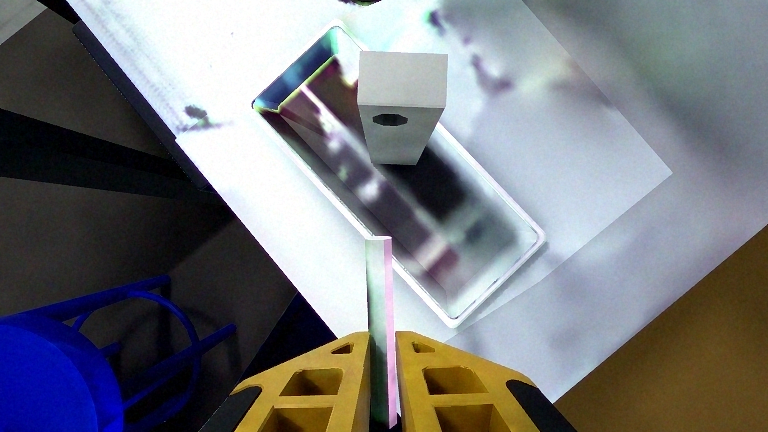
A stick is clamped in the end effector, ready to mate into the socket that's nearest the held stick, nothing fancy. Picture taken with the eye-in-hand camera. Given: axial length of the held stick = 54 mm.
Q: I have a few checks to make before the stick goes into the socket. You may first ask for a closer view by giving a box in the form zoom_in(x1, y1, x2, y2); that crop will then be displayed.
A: zoom_in(220, 30, 590, 400)
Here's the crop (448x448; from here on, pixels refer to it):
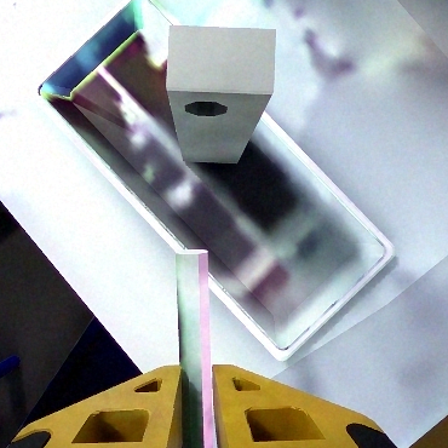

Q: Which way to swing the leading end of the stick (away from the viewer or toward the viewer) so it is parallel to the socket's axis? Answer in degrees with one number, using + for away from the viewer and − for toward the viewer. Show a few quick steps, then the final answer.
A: If it were straight, the stick would be seen about 92° from end-on
It's seen about 98° from end-on
Its back end leans 98 - 92 = 6° away from the viewer, so its leading end points toward the viewer
Answer: 6

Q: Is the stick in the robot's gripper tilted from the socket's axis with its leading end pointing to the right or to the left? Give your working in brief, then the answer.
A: Leading end at (191, 251)
30 mm back along its center line: (195, 375)
If it were straight, that would be at (186, 381)
The difference has a component of 9.4 px to the right
At about 4.25 px/mm, that's 9.4 / 4.25 = 2.2 mm
Its back end leans asin(2.2 / 30) = 4° that way, so its leading end points to the left
Answer: left

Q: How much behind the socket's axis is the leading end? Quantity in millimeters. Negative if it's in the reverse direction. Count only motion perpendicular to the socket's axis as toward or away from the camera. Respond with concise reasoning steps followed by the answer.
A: Leading end at (191, 251), socket at (205, 109)
Gap along the axis ≈ 34.5 mm
Pushed straight in, it lands at (197, 105)
Its miss has a component of 3.4 px toward the viewer
Scale that way ≈ 1.44 px/mm
Offset = 3.4 / 1.44 = 2.4 mm
Answer: -2.4

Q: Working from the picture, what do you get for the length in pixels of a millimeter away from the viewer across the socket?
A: 1.4

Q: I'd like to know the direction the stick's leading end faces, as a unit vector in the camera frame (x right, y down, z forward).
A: [-0.03, -1.00, -0.08]
